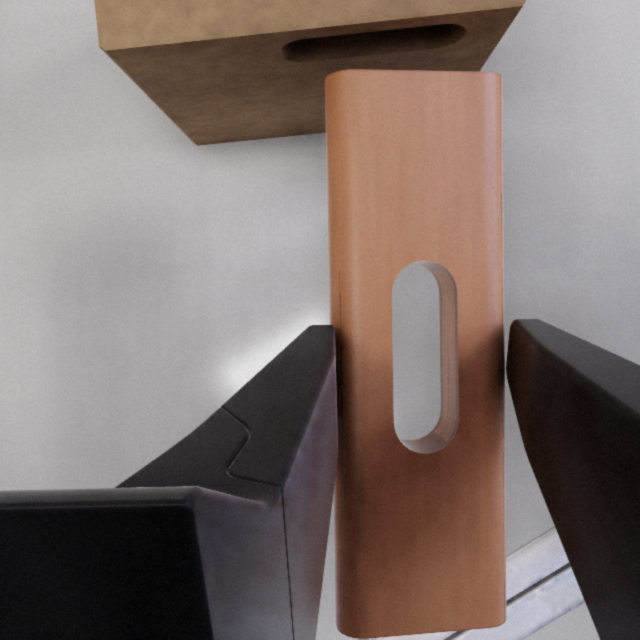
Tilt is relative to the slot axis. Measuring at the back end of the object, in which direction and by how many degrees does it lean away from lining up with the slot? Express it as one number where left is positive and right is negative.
+4°

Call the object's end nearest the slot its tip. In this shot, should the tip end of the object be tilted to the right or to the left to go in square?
It should be tilted to the left.

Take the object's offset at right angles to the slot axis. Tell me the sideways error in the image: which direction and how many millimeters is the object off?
Right, 6.1 mm

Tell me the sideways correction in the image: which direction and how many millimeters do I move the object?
Left, 6.1 mm

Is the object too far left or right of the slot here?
right
